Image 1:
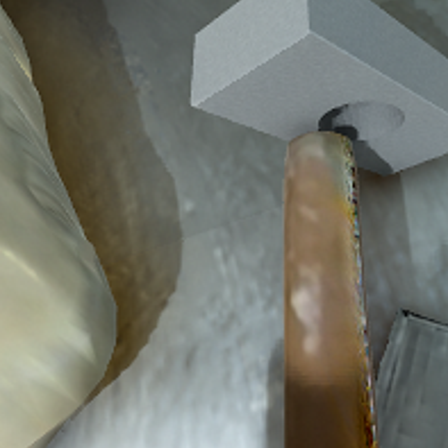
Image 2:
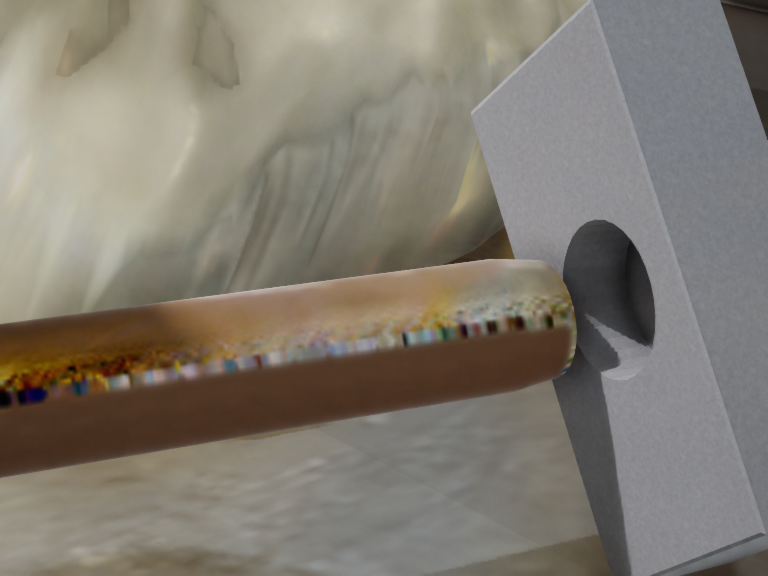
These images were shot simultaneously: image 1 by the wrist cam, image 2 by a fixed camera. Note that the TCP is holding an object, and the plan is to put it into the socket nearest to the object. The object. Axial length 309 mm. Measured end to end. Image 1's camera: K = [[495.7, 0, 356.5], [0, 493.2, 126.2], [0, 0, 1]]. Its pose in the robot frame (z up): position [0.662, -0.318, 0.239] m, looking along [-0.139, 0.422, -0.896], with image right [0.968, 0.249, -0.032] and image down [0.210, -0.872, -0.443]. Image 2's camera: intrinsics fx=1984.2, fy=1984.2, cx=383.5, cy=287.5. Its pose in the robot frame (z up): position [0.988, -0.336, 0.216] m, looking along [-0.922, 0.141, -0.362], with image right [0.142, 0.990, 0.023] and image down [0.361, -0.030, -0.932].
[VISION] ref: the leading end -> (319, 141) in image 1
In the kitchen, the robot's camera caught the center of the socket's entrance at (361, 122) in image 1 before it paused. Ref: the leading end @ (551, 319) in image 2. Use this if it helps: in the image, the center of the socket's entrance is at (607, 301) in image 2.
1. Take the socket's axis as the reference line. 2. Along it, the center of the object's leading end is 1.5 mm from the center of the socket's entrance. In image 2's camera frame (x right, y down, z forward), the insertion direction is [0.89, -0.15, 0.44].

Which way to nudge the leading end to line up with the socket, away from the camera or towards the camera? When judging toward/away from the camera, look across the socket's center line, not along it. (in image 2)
towards
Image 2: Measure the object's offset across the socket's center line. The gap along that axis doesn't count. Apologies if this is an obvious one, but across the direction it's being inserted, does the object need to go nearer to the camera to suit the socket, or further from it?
nearer
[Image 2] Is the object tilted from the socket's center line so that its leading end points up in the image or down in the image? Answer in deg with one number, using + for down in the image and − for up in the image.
1
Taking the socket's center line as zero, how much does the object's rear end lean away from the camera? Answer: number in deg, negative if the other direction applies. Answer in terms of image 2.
0
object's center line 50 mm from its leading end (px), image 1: (326, 272)
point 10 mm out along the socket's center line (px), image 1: (364, 147)
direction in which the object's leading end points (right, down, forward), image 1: [-0.08, -0.88, 0.46]
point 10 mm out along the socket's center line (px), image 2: (564, 309)
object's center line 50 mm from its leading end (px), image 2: (331, 354)
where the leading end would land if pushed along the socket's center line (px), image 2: (558, 318)
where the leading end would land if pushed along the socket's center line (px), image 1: (319, 138)
